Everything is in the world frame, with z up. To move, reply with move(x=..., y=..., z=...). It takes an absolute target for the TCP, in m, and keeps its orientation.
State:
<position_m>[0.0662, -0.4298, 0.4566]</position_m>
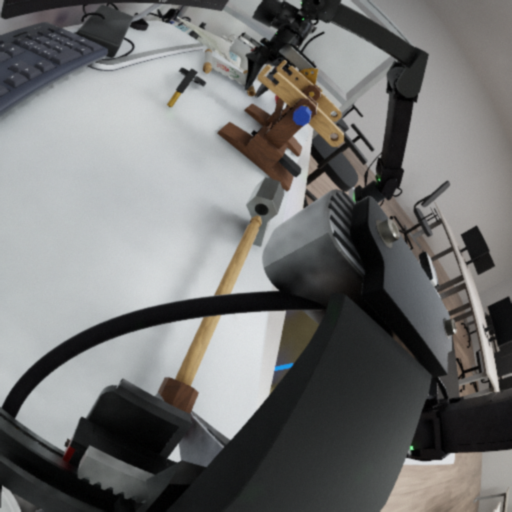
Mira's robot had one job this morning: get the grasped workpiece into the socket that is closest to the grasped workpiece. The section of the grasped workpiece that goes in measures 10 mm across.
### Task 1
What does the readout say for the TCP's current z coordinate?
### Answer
0.4566
